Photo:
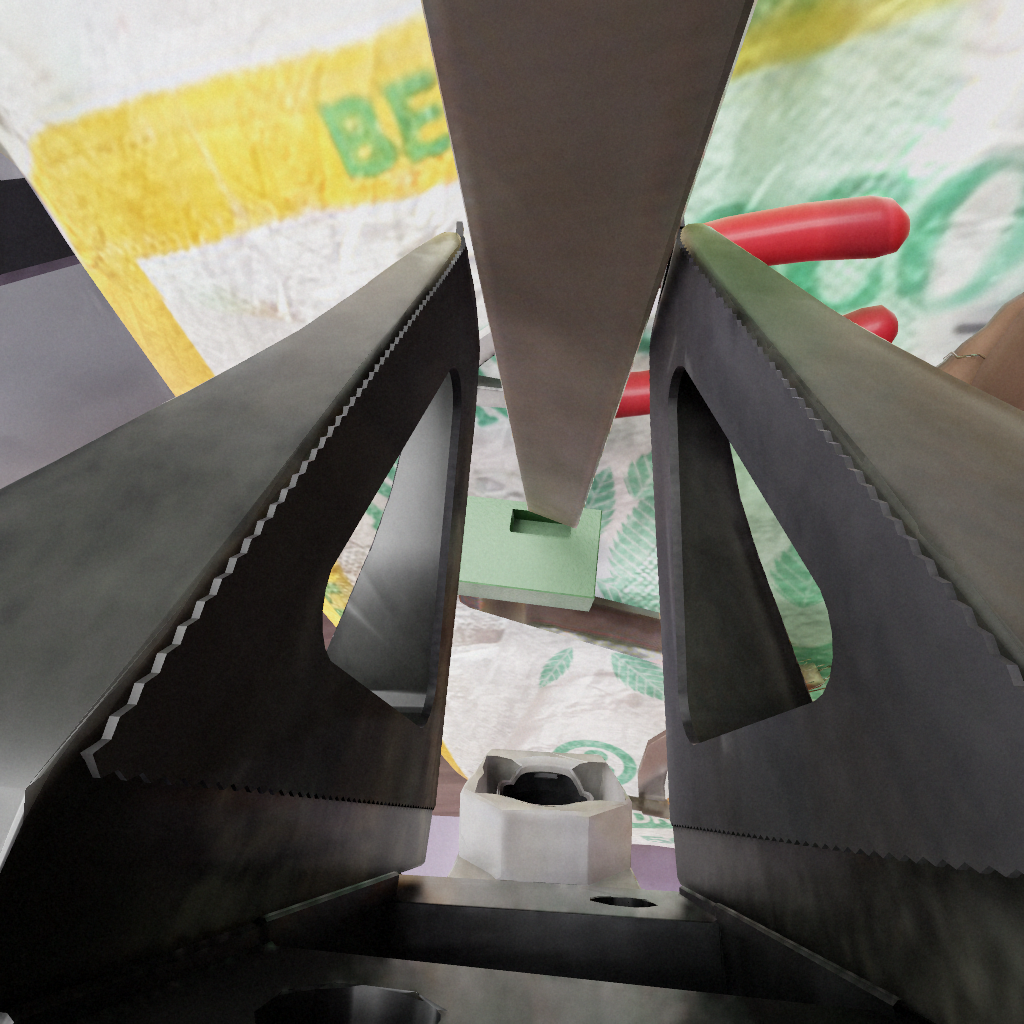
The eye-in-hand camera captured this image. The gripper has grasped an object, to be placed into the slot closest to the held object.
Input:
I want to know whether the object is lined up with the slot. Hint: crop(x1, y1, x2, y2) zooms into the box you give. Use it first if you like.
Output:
crop(430, 340, 670, 580)
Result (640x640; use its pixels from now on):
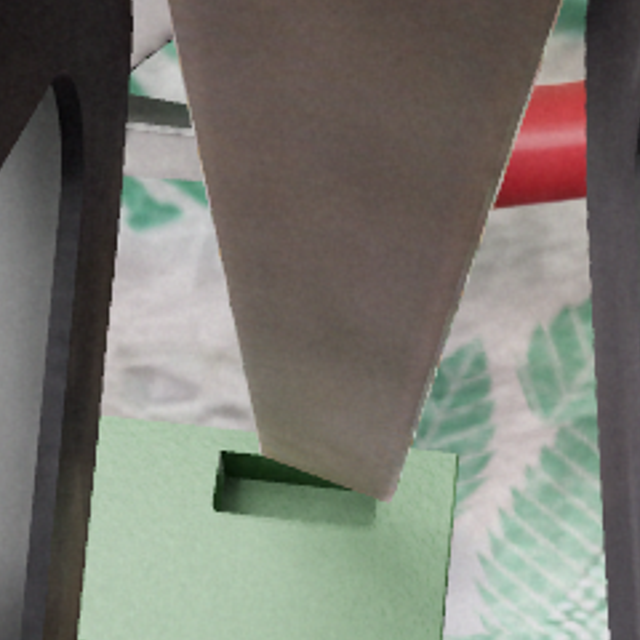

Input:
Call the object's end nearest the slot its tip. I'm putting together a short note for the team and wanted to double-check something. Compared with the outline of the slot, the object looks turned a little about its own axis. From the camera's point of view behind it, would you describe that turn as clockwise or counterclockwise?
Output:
Clockwise

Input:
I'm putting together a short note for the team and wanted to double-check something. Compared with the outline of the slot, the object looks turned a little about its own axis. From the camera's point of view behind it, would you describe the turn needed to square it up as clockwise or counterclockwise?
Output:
Counterclockwise

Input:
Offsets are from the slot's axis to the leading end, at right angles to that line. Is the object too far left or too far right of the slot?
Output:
right

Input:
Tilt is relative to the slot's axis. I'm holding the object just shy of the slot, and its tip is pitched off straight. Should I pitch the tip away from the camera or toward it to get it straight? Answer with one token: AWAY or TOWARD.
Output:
TOWARD

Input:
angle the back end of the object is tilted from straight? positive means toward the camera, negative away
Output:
+7°

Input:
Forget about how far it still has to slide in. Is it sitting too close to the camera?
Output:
Yes

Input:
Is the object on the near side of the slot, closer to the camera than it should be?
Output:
Yes

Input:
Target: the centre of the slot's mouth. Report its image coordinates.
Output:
(295, 489)

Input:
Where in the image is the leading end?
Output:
(330, 465)

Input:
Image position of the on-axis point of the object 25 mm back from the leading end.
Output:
(331, 424)

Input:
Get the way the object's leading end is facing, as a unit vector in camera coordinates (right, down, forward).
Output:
[0.07, 0.22, 0.97]

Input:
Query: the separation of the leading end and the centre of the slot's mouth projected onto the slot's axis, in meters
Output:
0.0246

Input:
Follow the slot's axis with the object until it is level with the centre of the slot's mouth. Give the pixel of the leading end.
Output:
(328, 515)

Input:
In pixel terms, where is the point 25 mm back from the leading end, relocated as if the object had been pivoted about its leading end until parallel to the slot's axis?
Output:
(331, 401)

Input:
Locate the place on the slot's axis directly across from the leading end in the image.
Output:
(293, 436)
